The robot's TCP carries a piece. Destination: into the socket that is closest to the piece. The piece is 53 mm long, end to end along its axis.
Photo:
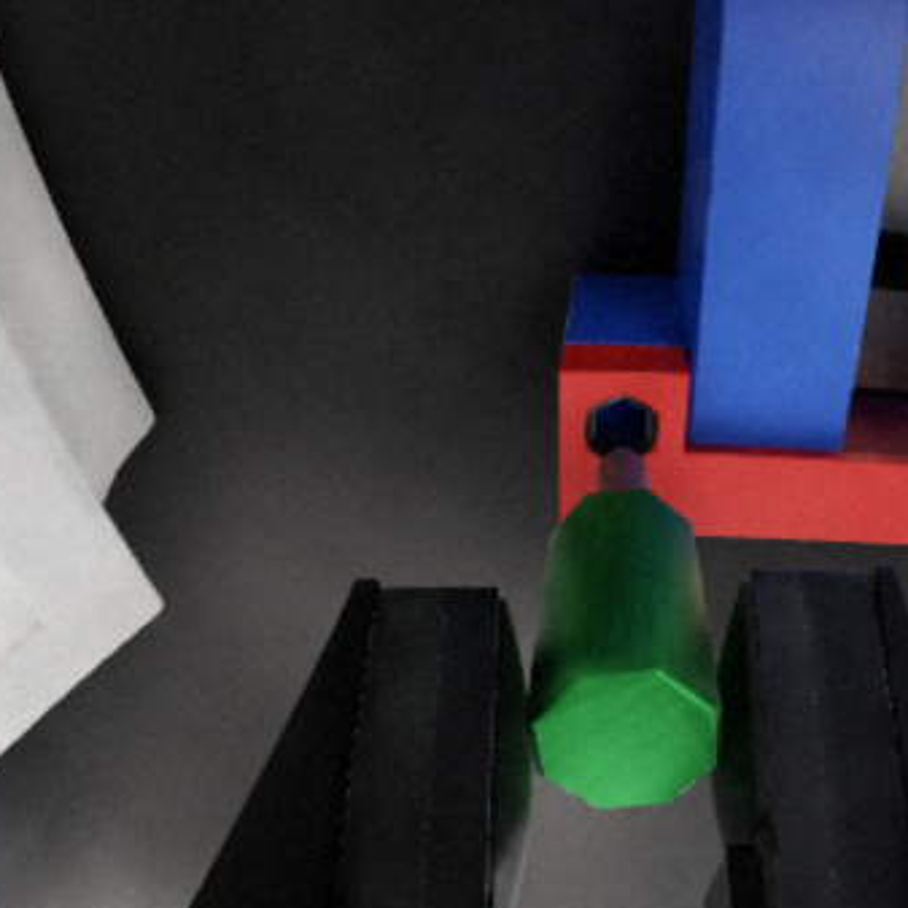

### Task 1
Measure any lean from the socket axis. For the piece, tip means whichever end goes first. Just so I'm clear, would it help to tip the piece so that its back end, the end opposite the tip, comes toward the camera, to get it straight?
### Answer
No
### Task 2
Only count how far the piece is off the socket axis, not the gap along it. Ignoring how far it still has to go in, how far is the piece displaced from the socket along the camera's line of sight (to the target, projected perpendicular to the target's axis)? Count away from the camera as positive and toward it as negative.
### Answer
+2.1 mm
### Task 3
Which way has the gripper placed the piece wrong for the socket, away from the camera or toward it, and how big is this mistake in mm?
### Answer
Away from the camera, 2.1 mm.
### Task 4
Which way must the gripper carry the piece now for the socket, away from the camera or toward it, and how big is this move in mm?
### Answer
Toward the camera, 2.1 mm.
